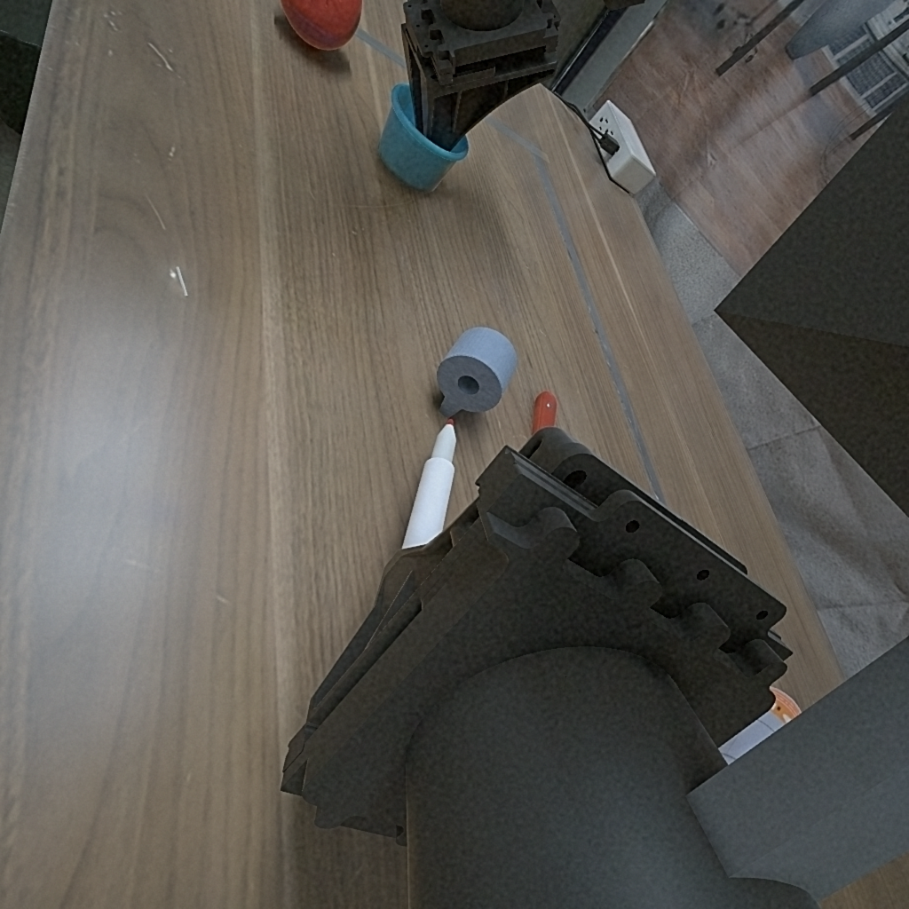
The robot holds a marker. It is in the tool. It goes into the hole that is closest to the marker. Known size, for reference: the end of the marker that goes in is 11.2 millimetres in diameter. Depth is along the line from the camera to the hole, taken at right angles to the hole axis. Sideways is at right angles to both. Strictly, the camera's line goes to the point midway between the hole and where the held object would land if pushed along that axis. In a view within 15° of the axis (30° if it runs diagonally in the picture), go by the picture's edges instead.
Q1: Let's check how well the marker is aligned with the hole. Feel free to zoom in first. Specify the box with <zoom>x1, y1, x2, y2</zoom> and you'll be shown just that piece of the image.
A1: <zoom>400, 360, 520, 480</zoom>
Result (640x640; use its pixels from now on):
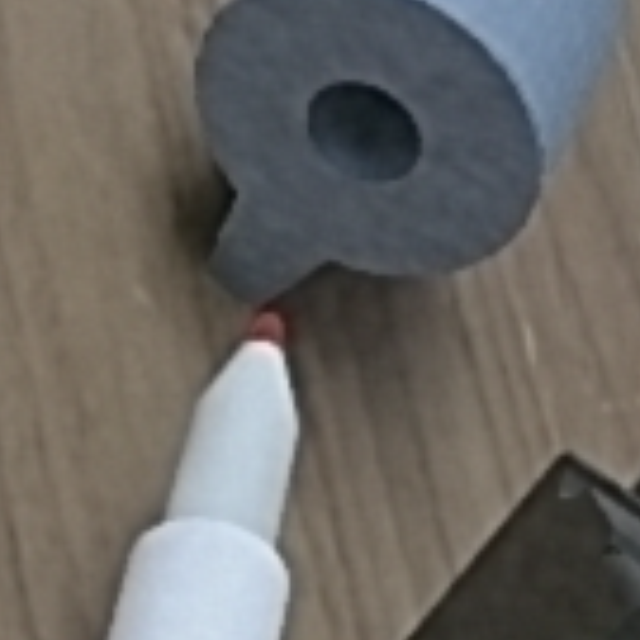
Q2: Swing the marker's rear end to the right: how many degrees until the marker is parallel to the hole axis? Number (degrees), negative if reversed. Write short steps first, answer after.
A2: Leading end at (271, 315)
30 mm back along its center line: (224, 511)
If it were straight, that would be at (158, 503)
The difference has a component of 60.4 px to the right
At about 9.93 px/mm, that's 60.4 / 9.93 = 6.1 mm
Its rear end leans asin(6.1 / 30) = 12° that way, so its leading end points to the left
So: -12
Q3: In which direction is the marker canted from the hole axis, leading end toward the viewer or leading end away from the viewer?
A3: away
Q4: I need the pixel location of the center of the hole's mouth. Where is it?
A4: (363, 132)
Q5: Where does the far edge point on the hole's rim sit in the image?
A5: (340, 171)
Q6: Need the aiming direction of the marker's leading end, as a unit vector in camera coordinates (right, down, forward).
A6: [0.15, -0.71, 0.68]
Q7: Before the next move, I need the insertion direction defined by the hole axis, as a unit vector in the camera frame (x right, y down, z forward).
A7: [0.37, -0.69, 0.62]
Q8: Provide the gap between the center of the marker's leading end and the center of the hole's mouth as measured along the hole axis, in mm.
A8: 32.7
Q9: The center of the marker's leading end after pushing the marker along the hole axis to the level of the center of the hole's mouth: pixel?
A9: (376, 139)
